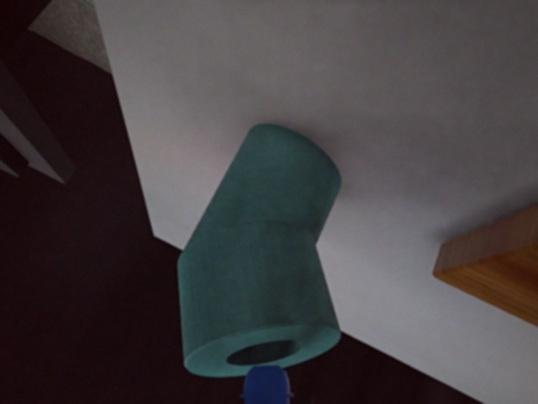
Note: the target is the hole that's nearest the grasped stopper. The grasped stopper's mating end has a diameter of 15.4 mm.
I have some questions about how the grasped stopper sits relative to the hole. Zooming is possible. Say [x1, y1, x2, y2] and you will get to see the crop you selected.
[190, 254, 340, 404]
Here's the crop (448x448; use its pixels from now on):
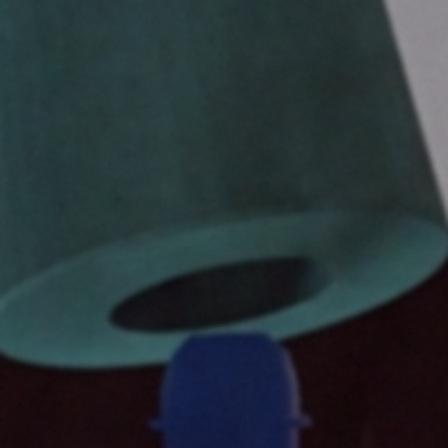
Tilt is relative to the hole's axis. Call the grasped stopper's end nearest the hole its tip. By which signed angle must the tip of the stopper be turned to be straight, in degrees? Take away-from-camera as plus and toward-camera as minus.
+9.9°
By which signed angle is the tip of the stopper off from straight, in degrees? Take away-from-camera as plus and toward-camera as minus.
-9.9°
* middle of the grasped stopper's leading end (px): [228, 334]
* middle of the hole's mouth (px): [224, 297]
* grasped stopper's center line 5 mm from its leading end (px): [229, 401]
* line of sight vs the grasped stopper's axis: 87.2 degrees
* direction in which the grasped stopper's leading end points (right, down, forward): [-0.02, -0.91, 0.42]
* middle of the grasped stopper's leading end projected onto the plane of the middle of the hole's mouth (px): [222, 297]
